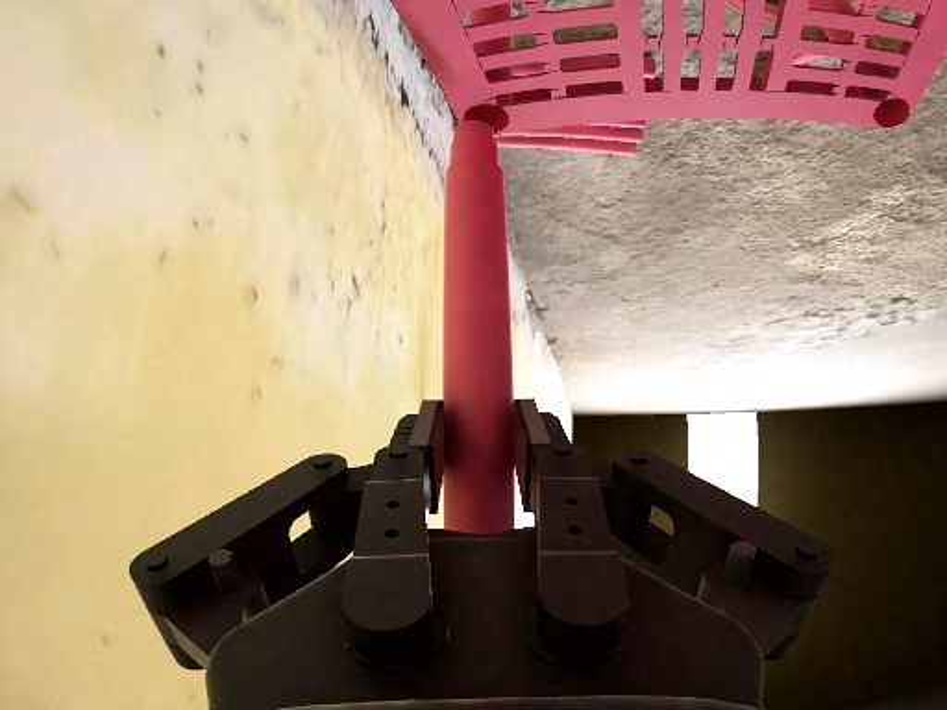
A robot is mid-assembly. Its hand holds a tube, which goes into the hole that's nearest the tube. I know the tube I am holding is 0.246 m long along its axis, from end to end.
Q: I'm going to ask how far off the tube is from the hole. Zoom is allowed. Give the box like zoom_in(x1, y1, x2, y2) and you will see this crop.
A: zoom_in(390, 70, 580, 260)
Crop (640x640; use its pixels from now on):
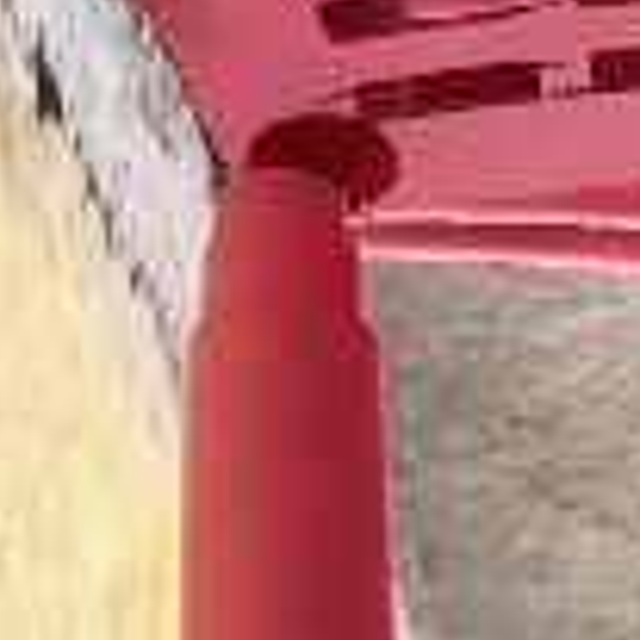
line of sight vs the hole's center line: 48°
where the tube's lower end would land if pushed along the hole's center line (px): (282,154)

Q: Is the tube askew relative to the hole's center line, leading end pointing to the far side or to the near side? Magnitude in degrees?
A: far side, 2°

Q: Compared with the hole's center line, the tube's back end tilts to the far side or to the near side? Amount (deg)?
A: near side, 2°
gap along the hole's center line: 10.7 mm
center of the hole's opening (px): (322,164)
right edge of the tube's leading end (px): (347,212)
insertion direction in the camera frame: [0.04, -0.97, 0.22]
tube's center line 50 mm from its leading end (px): (285,528)
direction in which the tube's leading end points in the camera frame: [-0.01, -0.97, 0.26]

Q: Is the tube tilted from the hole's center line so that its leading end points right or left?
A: left

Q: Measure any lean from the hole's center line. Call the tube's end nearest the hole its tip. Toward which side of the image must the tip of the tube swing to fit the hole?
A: Right
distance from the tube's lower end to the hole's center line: 5.7 mm
